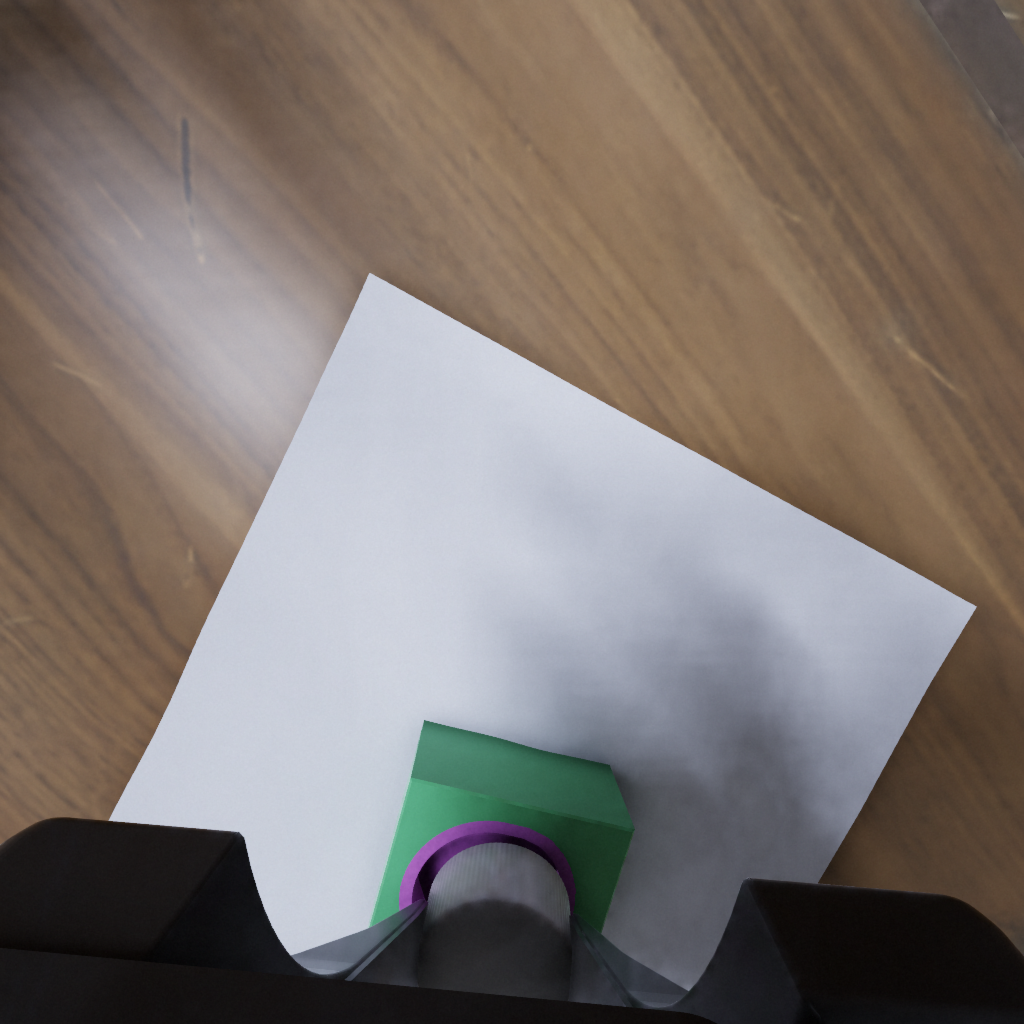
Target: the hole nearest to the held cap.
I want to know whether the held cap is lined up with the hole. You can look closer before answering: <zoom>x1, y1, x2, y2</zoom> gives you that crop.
<zoom>390, 704, 710, 1024</zoom>
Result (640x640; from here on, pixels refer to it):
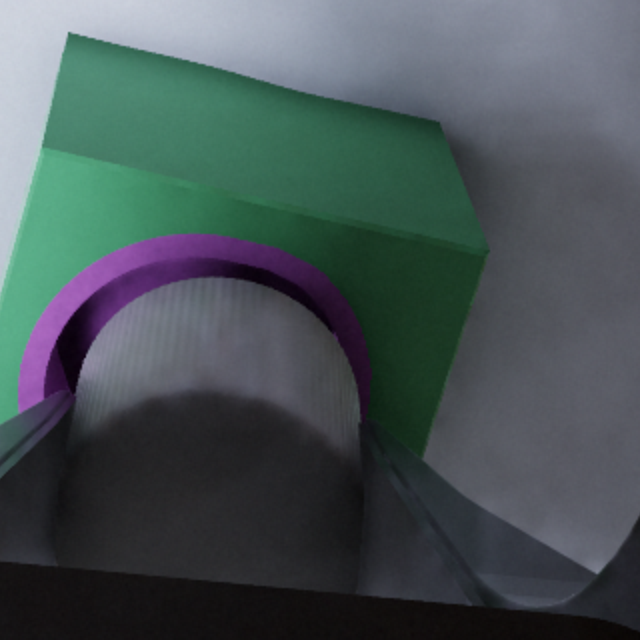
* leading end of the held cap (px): (223, 407)
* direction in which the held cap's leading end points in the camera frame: [0.03, -0.11, 0.99]
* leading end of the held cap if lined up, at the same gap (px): (195, 405)
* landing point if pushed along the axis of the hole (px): (223, 396)
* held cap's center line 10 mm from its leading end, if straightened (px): (225, 477)
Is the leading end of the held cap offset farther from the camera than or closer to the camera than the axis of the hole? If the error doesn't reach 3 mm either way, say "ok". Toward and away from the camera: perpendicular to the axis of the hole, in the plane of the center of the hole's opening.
ok
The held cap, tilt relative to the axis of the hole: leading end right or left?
right
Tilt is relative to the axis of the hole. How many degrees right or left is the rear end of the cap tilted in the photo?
5° left.
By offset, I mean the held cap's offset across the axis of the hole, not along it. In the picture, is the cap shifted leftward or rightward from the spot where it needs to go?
It's shifted rightward.
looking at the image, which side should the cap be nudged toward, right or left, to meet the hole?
left
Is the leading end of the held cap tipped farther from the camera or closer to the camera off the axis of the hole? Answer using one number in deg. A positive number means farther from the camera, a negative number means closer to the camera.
0
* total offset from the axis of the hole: 3.6 mm
